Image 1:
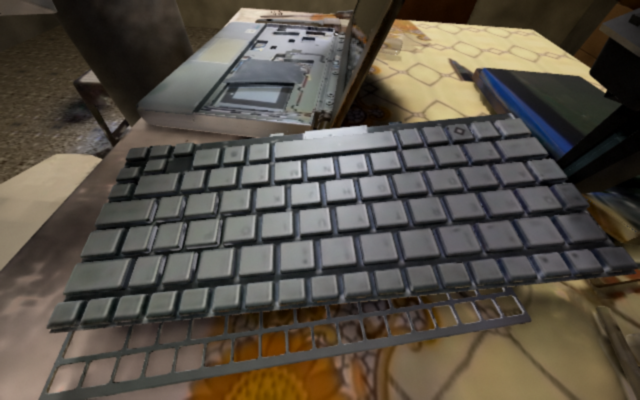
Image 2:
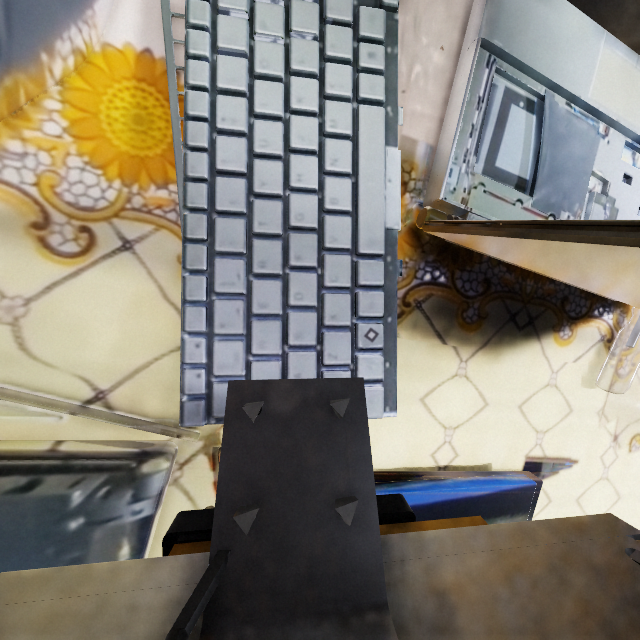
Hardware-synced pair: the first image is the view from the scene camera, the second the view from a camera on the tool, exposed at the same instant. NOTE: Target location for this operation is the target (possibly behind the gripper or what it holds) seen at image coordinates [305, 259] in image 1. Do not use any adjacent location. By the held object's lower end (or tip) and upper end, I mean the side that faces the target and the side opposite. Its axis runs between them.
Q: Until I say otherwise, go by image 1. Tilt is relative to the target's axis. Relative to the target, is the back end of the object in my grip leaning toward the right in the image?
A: No

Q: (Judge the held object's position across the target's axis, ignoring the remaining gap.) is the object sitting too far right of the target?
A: yes

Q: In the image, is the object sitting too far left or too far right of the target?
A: Right

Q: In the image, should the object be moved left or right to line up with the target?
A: Left

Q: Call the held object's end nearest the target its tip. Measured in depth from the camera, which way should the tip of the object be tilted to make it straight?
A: Toward the camera

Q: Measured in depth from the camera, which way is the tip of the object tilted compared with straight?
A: Away from the camera

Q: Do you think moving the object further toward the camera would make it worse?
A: No

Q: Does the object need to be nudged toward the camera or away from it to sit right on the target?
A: Toward it

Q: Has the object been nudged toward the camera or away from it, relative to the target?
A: Away from it

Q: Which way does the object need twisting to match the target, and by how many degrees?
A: Counterclockwise, 3.3°
